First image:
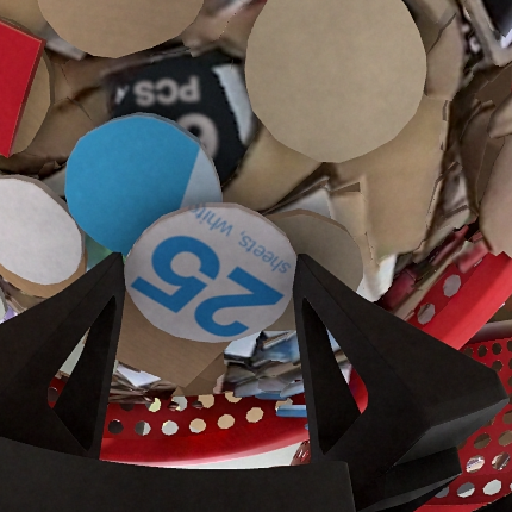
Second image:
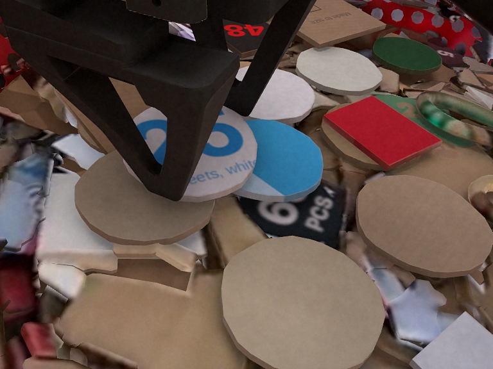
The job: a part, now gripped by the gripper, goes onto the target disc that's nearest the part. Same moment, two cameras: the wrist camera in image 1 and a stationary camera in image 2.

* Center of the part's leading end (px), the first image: (210, 277)
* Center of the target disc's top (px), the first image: (288, 282)
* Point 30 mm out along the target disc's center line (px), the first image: (295, 347)
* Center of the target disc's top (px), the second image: (147, 188)
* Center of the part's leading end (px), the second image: (192, 148)
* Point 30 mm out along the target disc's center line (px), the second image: (145, 128)
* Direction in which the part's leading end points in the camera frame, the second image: [-0.15, 0.64, 0.75]
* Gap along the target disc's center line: 4.1 mm
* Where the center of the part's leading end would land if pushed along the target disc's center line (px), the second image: (191, 156)
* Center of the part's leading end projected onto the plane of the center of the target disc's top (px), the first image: (211, 270)

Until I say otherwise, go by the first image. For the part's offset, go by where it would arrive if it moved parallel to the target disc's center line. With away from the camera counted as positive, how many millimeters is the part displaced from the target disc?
-6.6 mm

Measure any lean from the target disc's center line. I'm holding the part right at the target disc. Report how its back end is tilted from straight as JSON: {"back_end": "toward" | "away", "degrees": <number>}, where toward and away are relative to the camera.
{"back_end": "toward", "degrees": 5}

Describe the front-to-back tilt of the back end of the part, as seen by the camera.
Leaning toward the camera

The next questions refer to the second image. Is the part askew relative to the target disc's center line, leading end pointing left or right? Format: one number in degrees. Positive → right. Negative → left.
-2

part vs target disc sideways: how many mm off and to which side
18.4 mm, right

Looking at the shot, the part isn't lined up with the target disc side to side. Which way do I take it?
Left
